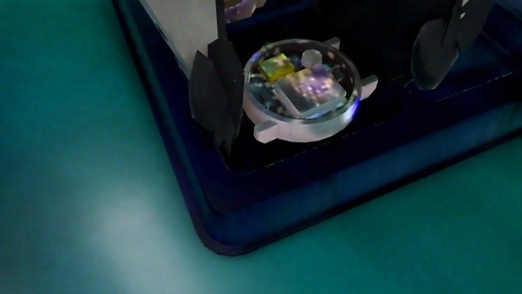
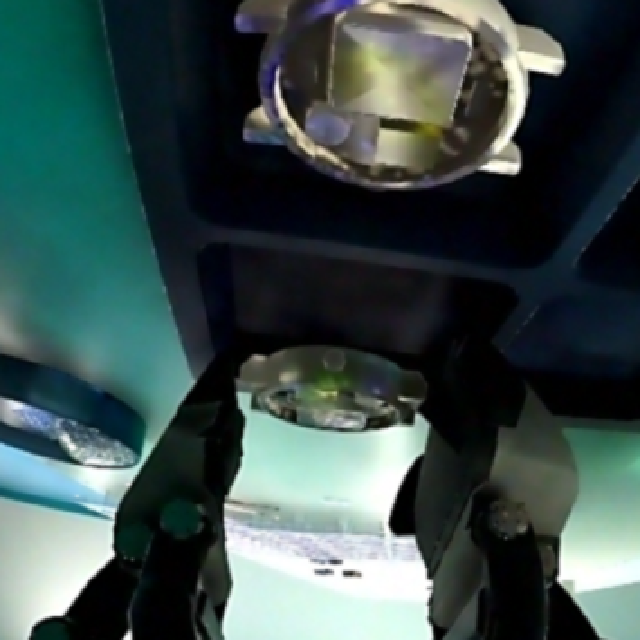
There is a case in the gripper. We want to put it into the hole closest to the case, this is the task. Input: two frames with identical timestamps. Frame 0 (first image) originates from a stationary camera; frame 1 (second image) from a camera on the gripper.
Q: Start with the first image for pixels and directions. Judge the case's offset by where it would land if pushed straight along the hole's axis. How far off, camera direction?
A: 12.4 mm too close to the camera.

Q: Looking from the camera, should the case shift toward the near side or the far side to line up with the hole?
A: Far side

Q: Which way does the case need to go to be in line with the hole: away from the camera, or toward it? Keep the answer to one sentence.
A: It needs to go away from the camera.

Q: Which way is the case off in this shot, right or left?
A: It's off to the right.

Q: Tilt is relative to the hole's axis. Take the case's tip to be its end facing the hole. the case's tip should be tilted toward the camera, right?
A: yes

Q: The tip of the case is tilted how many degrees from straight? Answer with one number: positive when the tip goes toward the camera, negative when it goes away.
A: -2°
